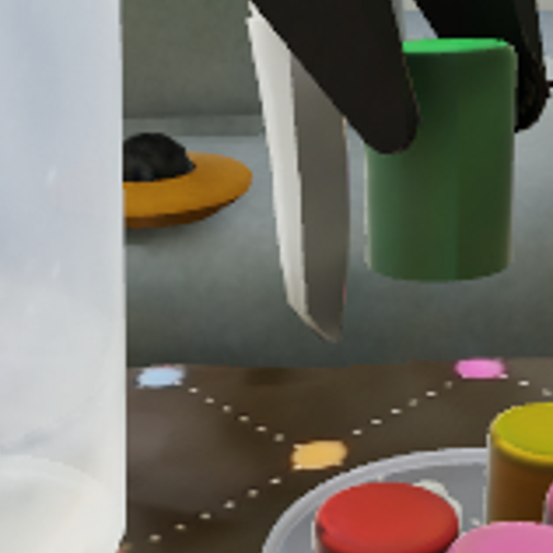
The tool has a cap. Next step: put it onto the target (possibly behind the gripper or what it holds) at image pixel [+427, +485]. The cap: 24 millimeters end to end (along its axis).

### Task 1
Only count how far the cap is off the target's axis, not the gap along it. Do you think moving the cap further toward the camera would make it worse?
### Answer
Yes
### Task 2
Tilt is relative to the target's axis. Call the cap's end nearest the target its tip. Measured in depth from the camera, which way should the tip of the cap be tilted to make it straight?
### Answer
Away from the camera
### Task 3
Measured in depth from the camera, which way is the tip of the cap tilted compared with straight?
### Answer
Toward the camera
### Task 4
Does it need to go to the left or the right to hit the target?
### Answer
left
